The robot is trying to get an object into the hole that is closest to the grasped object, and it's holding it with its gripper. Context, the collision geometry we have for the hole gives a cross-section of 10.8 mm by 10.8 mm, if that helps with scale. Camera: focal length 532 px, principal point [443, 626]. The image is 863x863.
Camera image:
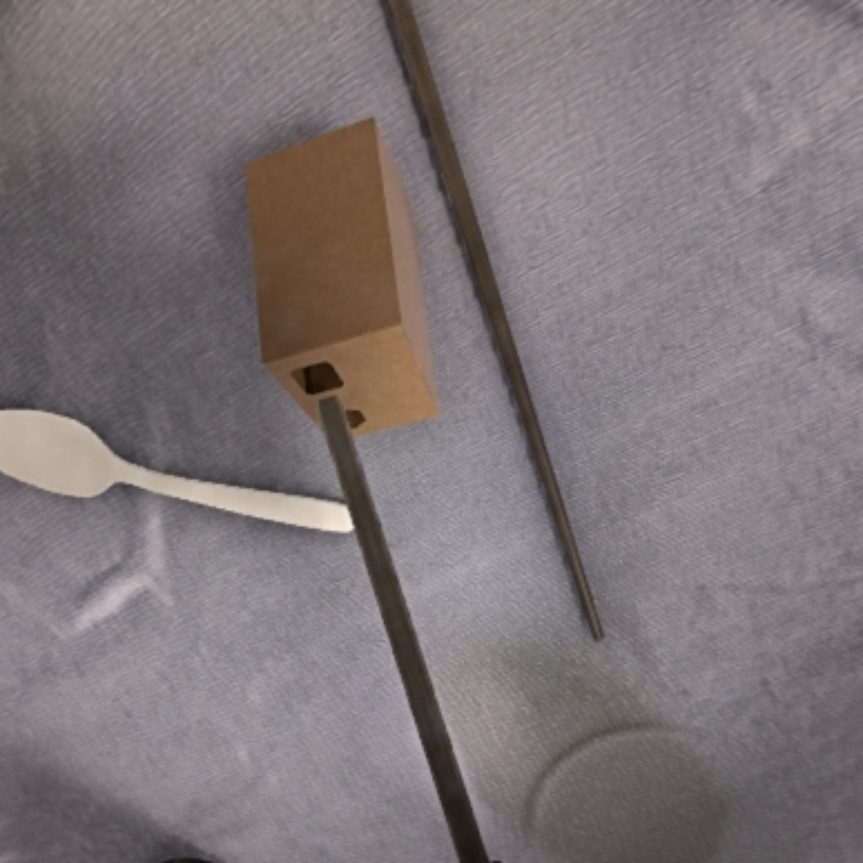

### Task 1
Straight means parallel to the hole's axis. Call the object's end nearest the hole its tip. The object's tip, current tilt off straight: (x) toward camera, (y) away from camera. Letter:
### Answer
y
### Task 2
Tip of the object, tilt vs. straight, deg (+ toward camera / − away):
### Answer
-2°
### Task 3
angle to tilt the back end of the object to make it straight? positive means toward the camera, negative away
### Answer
-2°
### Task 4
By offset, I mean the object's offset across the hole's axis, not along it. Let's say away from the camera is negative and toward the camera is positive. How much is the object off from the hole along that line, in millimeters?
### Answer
+4 mm
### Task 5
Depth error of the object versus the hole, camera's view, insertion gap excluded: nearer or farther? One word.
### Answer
nearer
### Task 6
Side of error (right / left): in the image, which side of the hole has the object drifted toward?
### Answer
Right
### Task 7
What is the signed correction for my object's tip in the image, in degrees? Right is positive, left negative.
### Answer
10°
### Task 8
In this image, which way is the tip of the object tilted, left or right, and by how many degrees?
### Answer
Left, 10 degrees
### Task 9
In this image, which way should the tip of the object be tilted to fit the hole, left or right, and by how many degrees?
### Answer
Right, 10 degrees
